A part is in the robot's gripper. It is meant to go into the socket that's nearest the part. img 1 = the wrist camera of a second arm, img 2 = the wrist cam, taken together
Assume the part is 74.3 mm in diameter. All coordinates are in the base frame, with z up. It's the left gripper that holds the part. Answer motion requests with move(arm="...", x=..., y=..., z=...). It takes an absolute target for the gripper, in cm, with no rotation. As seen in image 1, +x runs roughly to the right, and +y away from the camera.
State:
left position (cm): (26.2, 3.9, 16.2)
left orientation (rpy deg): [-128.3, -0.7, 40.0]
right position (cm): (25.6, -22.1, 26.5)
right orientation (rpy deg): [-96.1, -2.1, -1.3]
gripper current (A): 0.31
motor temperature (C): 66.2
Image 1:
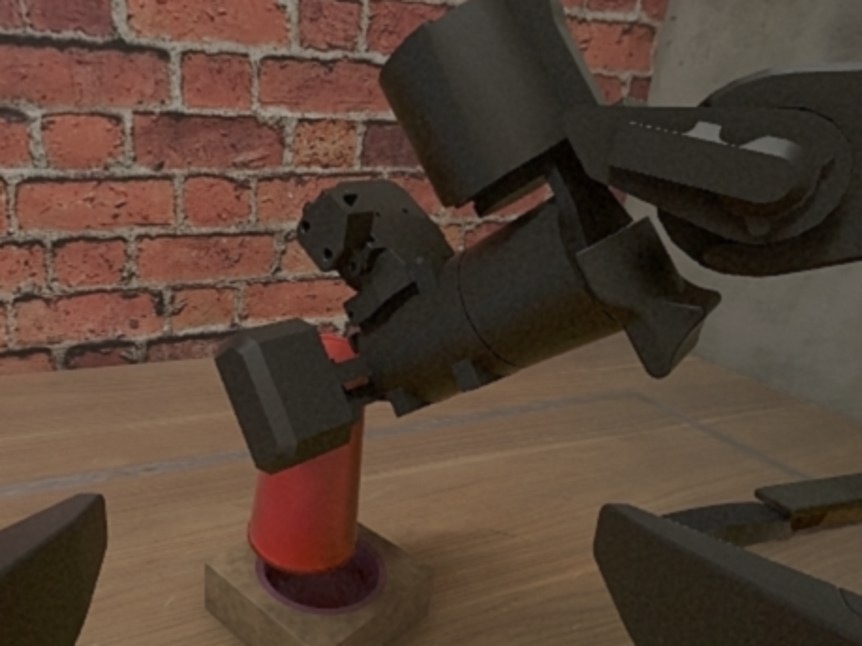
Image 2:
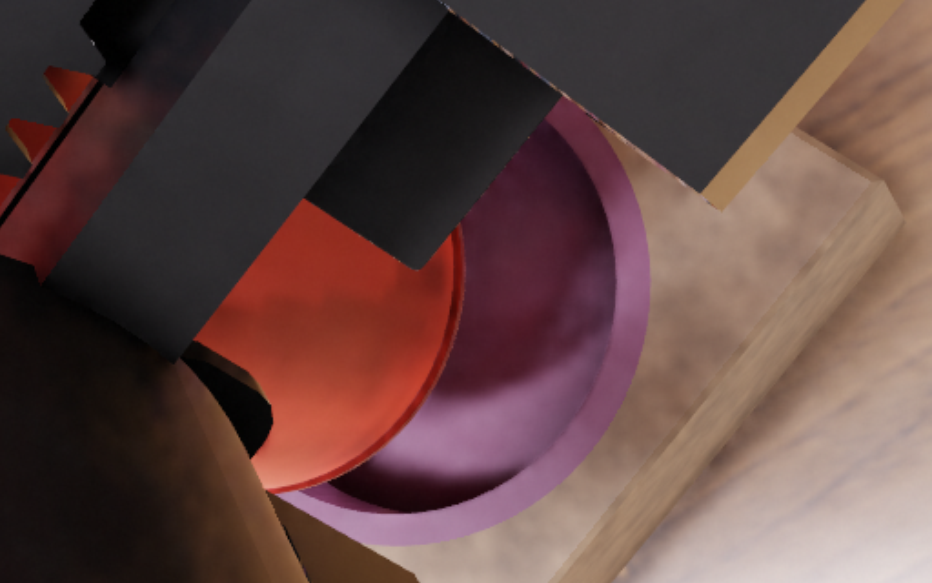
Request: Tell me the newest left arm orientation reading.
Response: [-128.3, -0.7, 40.0]

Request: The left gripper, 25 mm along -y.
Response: move(arm="left", x=26.2, y=1.4, z=16.2)
